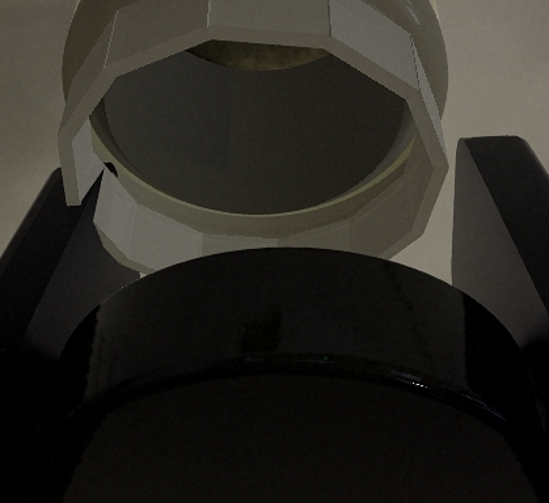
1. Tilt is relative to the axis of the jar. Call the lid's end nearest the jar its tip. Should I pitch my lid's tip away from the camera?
No.
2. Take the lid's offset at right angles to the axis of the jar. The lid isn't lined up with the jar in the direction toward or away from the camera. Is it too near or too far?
Too far
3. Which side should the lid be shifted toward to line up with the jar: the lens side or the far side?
the lens side
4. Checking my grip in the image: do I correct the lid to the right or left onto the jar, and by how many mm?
Left, 4.0 mm
